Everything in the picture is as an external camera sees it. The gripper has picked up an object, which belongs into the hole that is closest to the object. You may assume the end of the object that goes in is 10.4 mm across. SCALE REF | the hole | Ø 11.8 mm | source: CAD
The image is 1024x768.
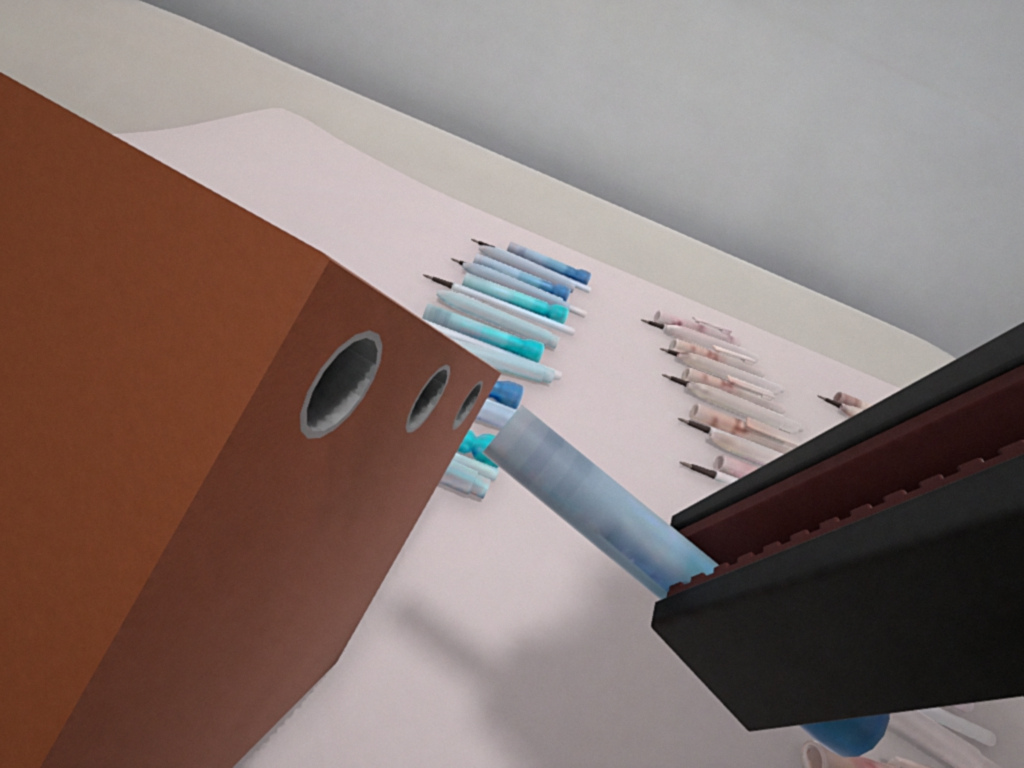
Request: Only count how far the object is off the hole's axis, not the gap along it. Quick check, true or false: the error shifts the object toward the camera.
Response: True

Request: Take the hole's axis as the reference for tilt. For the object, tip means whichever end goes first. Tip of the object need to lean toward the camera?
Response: No

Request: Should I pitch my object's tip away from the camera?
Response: Yes.

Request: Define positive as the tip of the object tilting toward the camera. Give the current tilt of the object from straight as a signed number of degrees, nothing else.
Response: 6.7

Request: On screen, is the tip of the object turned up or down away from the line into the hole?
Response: up

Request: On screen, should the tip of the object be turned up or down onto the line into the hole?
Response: down

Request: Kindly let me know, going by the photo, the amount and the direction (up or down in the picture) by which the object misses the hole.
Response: Up, 2.0 mm

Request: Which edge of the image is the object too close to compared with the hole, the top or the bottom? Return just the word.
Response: top

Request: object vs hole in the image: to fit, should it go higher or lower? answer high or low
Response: low
